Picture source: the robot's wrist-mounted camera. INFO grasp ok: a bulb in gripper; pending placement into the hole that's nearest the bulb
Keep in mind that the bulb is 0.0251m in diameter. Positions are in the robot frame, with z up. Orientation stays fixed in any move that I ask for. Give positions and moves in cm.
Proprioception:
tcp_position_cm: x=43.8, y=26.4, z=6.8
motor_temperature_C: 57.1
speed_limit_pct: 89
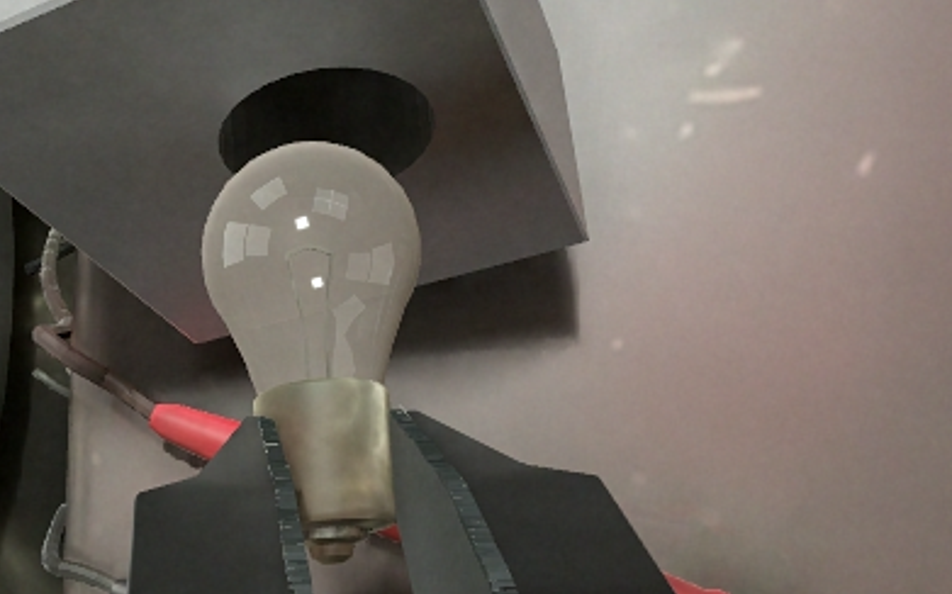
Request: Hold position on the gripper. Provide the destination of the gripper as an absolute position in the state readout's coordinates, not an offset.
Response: x=43.8, y=26.4, z=6.8
